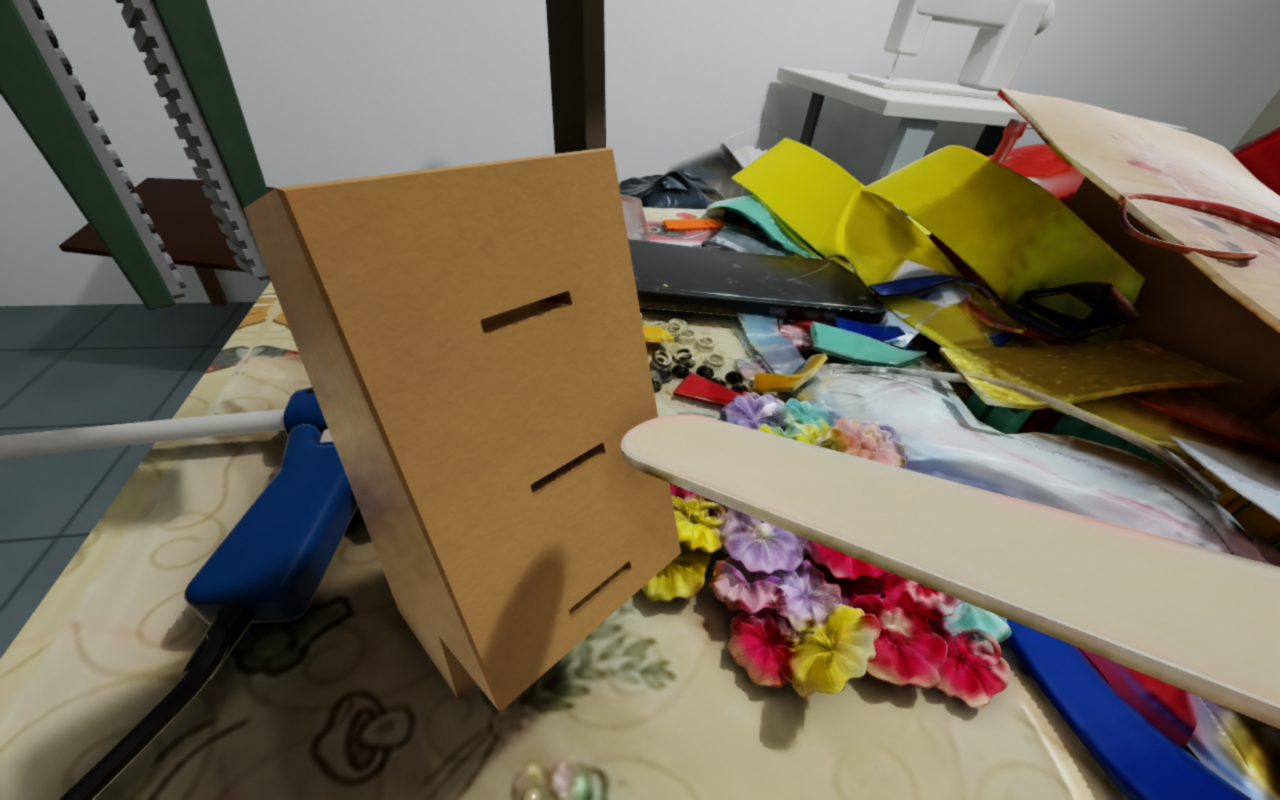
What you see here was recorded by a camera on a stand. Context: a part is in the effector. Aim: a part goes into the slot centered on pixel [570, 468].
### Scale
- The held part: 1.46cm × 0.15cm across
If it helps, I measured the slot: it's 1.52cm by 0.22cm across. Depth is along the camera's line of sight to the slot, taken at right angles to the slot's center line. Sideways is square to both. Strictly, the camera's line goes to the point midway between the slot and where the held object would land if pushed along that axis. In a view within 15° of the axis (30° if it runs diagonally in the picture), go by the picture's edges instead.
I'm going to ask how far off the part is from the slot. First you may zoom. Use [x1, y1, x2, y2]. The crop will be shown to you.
[330, 110, 1020, 800]
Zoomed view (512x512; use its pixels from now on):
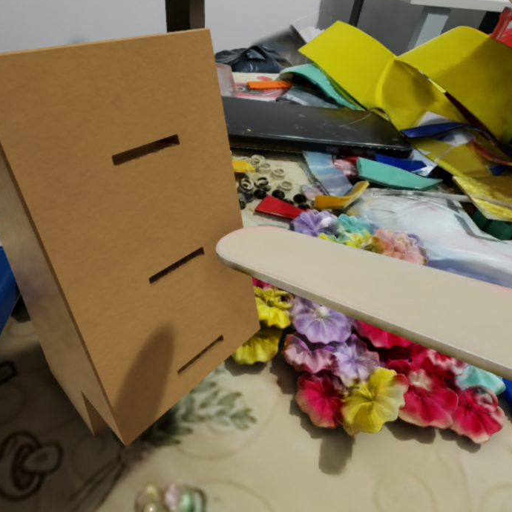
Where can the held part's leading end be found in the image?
(228, 237)
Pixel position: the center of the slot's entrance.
(178, 265)
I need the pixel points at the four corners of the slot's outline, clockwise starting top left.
(148, 278), (202, 246), (204, 254), (151, 287)
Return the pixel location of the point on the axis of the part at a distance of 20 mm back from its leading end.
(312, 264)
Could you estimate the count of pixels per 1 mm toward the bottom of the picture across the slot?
4.6
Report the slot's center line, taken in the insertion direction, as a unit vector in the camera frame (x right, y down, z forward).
[-0.69, -0.18, 0.70]
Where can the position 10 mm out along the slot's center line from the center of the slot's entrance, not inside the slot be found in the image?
(207, 279)
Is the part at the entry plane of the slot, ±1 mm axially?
No
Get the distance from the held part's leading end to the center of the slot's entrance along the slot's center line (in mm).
12.0 mm
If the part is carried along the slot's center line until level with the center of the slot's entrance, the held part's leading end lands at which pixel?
(191, 225)
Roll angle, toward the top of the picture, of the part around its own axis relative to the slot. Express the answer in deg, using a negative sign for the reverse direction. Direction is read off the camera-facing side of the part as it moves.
1.2
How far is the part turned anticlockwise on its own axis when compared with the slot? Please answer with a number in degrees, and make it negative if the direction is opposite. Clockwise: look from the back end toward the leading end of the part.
-1.2
